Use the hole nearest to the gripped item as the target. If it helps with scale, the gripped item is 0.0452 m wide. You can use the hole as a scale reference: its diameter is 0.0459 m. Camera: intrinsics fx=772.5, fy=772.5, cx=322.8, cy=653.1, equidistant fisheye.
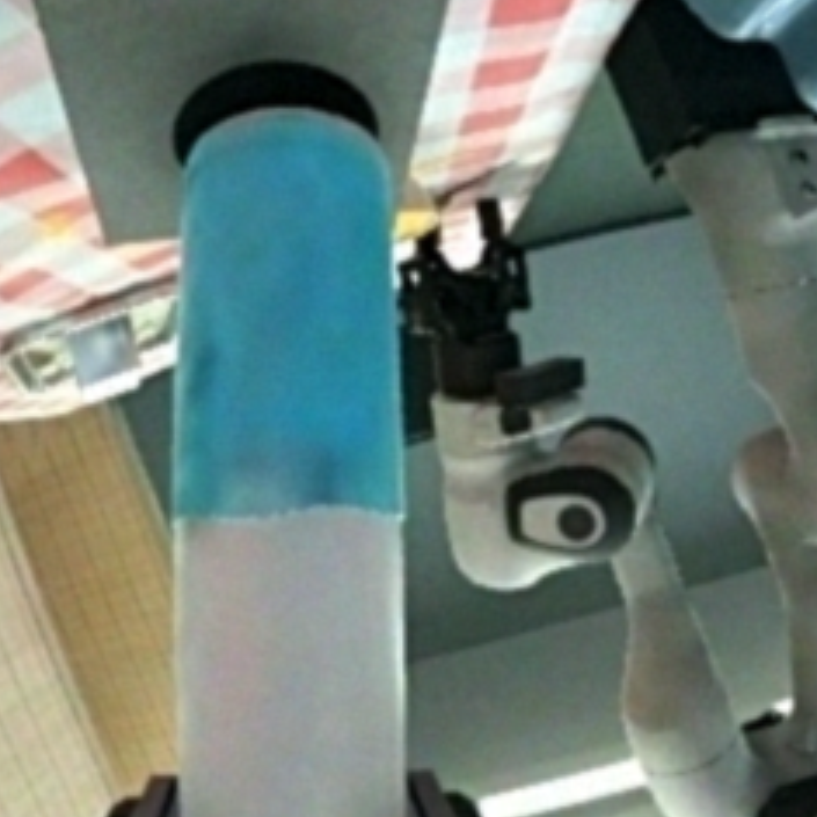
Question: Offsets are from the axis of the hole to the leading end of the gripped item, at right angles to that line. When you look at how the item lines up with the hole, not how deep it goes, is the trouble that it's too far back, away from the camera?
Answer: Yes
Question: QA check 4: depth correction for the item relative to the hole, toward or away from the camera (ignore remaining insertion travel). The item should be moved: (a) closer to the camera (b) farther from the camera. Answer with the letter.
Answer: a
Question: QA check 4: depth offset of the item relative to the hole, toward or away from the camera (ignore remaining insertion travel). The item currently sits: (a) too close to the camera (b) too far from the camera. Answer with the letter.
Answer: b
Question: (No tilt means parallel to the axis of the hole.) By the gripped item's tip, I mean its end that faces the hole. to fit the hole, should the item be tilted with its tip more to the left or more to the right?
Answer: left
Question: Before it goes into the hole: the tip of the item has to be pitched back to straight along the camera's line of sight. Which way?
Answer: Away from the lens
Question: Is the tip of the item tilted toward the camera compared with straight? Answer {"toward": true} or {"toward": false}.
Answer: {"toward": true}
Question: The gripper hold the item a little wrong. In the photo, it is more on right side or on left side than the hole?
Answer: Right side
